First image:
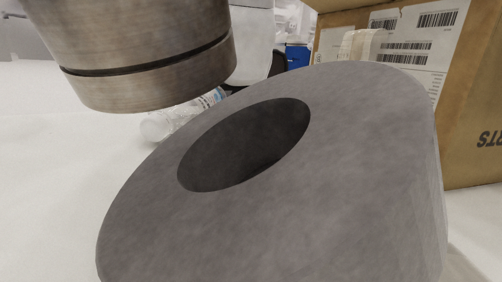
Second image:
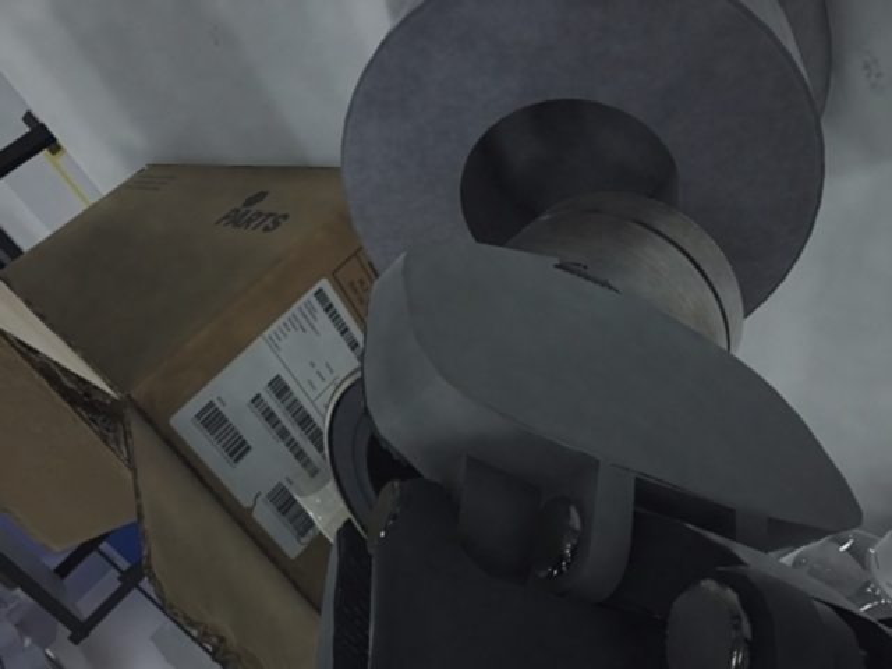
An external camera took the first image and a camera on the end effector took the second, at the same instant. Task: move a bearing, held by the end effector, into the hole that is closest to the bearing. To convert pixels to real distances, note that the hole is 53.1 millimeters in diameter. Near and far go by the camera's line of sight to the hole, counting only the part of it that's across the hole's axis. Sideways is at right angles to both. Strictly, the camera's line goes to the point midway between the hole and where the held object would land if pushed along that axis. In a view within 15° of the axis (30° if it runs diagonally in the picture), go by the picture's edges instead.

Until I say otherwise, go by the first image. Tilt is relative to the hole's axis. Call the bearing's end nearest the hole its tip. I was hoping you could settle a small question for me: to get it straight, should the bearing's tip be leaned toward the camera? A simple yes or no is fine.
Yes
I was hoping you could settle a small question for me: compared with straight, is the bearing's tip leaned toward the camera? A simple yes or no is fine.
No
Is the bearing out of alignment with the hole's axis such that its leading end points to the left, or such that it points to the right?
left
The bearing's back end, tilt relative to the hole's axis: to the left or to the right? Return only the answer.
right
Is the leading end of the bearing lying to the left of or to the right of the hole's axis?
left
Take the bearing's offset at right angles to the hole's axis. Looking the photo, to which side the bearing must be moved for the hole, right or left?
Right
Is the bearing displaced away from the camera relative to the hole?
Yes
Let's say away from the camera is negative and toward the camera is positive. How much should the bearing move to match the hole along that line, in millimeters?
+10 mm
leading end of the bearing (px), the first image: [162, 73]
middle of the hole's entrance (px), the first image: [239, 137]
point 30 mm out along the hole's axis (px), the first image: [195, 61]
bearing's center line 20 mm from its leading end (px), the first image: [139, 8]
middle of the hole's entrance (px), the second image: [567, 202]
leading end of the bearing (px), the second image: [620, 304]
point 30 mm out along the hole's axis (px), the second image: [556, 276]
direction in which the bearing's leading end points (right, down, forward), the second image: [0.52, -0.47, 0.71]
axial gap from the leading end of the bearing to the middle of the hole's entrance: 31 mm
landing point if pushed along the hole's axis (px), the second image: [624, 224]
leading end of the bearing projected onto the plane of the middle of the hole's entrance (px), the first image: [209, 143]
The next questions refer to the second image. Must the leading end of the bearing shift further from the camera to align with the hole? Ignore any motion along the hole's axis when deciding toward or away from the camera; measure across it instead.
no
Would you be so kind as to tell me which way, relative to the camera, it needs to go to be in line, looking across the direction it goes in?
Toward the camera
